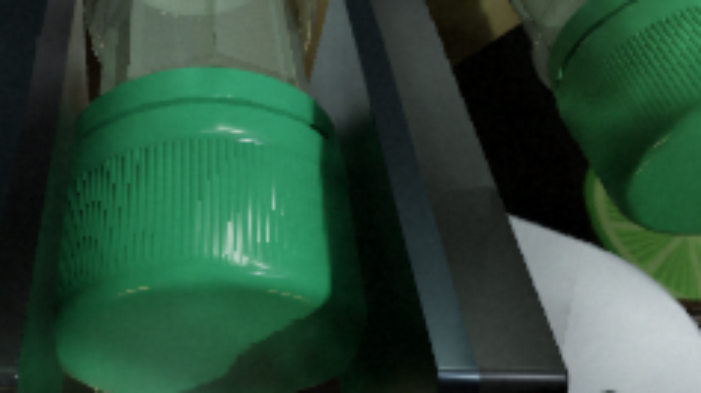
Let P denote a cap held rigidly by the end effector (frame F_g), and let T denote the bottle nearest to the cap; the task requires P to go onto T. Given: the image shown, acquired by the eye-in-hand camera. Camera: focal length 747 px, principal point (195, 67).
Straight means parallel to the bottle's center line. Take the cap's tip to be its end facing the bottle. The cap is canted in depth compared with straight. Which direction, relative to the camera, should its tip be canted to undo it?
Away from the camera
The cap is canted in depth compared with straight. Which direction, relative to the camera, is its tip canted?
Toward the camera
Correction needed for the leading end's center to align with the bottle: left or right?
Right
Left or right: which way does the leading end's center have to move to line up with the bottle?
Right
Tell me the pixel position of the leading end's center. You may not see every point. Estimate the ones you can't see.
(201, 156)
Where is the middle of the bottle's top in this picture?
(207, 132)
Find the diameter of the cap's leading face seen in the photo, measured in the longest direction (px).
273
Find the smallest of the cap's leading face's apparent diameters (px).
160
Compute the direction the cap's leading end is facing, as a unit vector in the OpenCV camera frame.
[-0.01, -0.74, 0.67]
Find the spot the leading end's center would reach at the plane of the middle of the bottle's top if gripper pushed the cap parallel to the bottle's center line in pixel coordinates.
(201, 134)
